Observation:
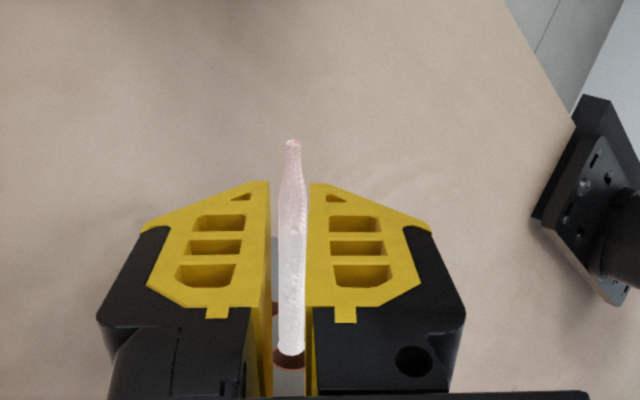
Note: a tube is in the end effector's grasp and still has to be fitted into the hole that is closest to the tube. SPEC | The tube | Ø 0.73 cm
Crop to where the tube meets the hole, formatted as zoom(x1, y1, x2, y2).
zoom(200, 200, 400, 400)
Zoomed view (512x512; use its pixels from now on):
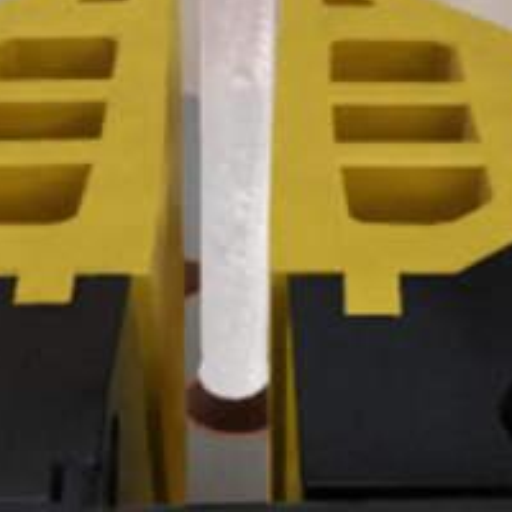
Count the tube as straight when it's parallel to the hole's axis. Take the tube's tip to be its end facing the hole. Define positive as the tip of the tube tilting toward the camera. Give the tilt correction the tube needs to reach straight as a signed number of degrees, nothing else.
11
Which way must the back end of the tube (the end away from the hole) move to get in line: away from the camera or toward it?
Away from the camera
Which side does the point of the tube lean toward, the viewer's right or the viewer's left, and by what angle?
The viewer's right, 4°
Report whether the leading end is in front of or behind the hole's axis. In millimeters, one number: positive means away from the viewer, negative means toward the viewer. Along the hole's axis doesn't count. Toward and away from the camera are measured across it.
-2
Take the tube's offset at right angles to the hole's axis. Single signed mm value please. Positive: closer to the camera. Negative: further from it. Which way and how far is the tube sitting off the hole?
2
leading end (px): (234, 373)
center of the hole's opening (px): (232, 403)
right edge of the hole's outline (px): (283, 408)
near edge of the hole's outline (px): (229, 433)
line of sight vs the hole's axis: 57°
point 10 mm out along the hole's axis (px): (240, 323)
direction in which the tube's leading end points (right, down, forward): [-0.03, 0.84, 0.54]
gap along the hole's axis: 5 mm
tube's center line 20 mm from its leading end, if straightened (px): (250, 205)
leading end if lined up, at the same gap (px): (236, 363)
